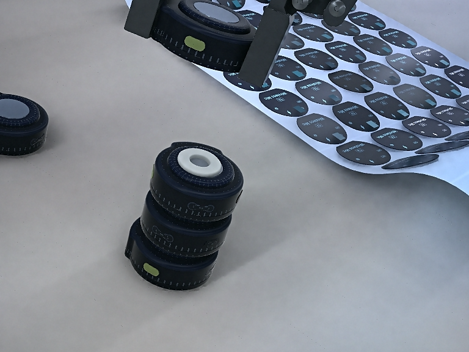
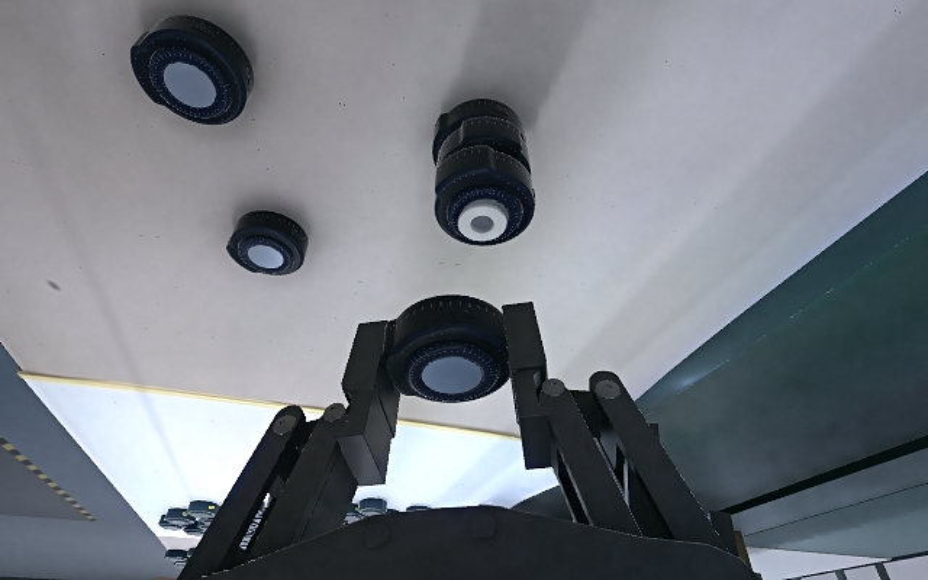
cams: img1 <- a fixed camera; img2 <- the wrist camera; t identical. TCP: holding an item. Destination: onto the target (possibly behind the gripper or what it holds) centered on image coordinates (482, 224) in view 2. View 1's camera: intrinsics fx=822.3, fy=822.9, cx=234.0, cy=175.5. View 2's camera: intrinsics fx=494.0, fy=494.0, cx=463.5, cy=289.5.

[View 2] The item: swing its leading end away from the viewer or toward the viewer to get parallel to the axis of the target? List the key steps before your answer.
Leading end at (448, 336)
10 mm back along its center line: (448, 369)
If it were straight, that would be at (447, 372)
The difference has a component of 2.9 px toward the viewer
At about 2.1 px/mm, that's 2.9 / 2.1 = 1.4 mm
Its back end leans asin(1.4 / 10) = 8° that way, so its leading end points away from the viewer
Answer: toward
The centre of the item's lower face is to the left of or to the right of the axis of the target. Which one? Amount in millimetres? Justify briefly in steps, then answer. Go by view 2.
Leading end at (448, 336), target at (482, 224)
Gap along the axis ≈ 36.6 mm
Pushed straight on, it lands at (451, 230)
Its miss has a component of 30.6 px to the left
Scale that way ≈ 3.45 px/mm
Offset = 30.6 / 3.45 = 8.9 mm
Answer: left, 8.9 mm
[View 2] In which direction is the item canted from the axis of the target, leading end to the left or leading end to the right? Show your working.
Leading end at (448, 336)
10 mm back along its center line: (448, 369)
If it were straight, that would be at (447, 372)
The difference has a component of 1.3 px to the right
At about 4.3 px/mm, that's 1.3 / 4.3 = 0.3 mm
Its back end leans asin(0.3 / 10) = 2° that way, so its leading end points to the left
Answer: left
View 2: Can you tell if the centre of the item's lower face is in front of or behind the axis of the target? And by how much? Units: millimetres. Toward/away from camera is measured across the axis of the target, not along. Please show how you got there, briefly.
View 2: leading end at (448, 336), target at (482, 224)
View 1: leading end at (200, 49), target at (200, 160)
Let g be the gap along the axis, d the offset away from view 2's camera, and s the offset to the right in view 2
s ≈ -8.9 mm
In view 2 it looks 27.0 mm out along the axis: 0.7 g + 0.71 d + 0.03 s = 27.0
In view 1 it looks 31.2 mm out along the axis: 0.85 g - 0.51 d - 0.14 s = 31.2
Solving: g = 36.6 mm, d = 2.3 mm
Answer: behind, 2.3 mm
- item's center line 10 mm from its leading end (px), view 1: (211, 17)
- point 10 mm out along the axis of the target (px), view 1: (207, 133)
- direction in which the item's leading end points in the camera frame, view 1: [-0.34, 0.84, 0.42]
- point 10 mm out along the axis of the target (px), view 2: (482, 250)
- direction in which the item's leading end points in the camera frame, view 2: [-0.02, -0.69, 0.72]
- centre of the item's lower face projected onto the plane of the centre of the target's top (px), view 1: (172, 151)
